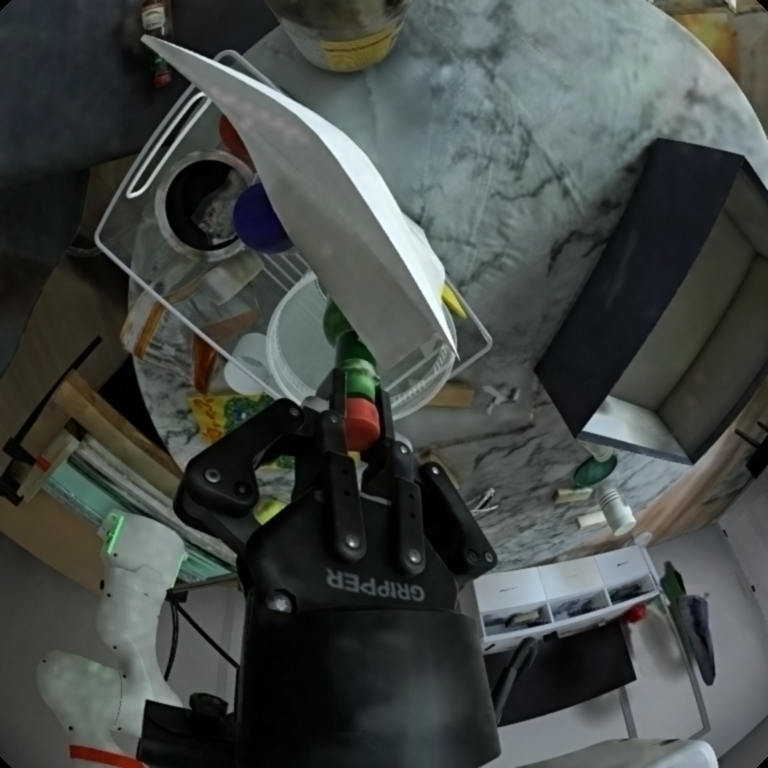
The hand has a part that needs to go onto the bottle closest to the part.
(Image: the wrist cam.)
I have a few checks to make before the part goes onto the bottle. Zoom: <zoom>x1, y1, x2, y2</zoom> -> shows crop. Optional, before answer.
<zoom>300, 360, 400, 460</zoom>
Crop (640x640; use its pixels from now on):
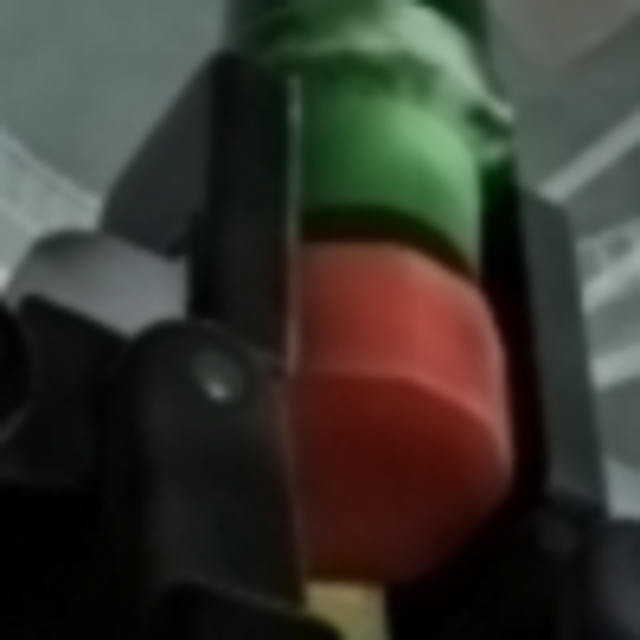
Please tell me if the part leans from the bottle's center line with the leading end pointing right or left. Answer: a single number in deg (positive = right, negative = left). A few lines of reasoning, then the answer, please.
Leading end at (349, 353)
10 mm back along its center line: (350, 443)
If it were straight, that would be at (349, 442)
The difference has a component of 1.1 px right
At about 13.33 px/mm, that's 1.1 / 13.33 = 0.1 mm
Its rear end leans asin(0.1 / 10) = 1° that way, so its leading end points left
=> -1
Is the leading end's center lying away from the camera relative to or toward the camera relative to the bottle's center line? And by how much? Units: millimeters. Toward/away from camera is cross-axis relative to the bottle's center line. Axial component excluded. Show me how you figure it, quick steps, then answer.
Leading end at (349, 353), bottle at (351, 303)
Gap along the axis ≈ 4.1 mm
Pushed straight on, it lands at (349, 318)
Its miss has a component of 15.5 px away from the camera
Scale that way ≈ 9.48 px/mm
Offset = 15.5 / 9.48 = 1.6 mm
=> Away, 1.6 mm
